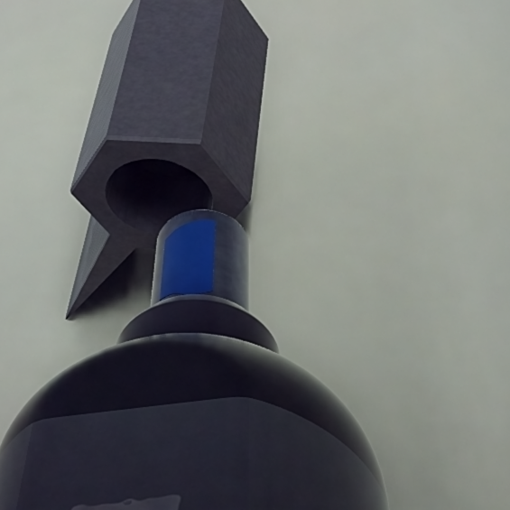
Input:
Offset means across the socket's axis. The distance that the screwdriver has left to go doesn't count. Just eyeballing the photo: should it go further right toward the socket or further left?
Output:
It should go further left.
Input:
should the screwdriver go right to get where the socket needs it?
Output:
no
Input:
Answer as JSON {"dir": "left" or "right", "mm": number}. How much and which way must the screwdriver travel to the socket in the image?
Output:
{"dir": "left", "mm": 6.2}
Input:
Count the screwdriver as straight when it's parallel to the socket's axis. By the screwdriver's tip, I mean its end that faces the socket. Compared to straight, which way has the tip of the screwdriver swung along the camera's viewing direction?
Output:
Away from the camera
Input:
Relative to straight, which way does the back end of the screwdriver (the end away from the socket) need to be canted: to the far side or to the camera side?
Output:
Far side
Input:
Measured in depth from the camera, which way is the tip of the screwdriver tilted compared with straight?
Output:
Away from the camera
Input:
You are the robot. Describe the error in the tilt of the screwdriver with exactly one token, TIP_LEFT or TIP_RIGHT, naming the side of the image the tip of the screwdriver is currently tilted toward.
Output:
TIP_LEFT
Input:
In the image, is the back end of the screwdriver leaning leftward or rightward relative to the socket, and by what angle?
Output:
Rightward, 3°
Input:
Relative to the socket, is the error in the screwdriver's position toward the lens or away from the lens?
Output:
Toward the lens
